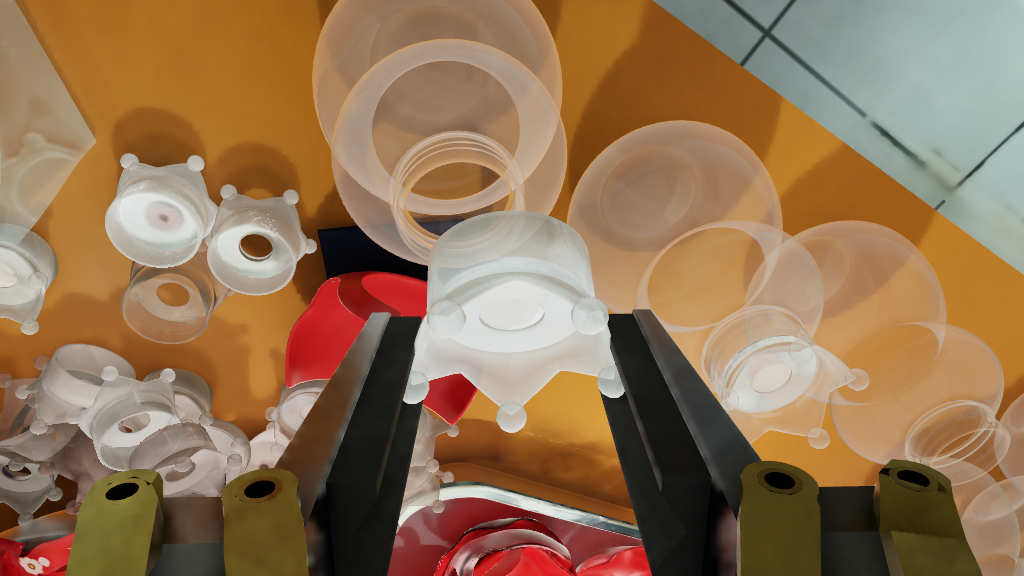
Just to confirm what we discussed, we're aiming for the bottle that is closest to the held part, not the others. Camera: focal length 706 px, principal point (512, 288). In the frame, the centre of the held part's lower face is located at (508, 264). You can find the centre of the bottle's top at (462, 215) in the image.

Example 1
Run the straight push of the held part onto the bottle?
Not yet. Tilt the held part's tail end 8° right and 18° toward the camera, pivoting on its leading end. Shift the held part 9.3 mm left and 3.8 mm away from the camera. Then slide it straight on.
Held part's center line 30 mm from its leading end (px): (515, 373)
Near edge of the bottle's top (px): (448, 156)
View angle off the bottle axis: 29°
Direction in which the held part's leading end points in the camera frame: [-0.05, -0.80, 0.60]
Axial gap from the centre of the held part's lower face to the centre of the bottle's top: 35.5 mm
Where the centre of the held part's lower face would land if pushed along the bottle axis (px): (491, 197)
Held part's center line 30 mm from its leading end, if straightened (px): (528, 342)
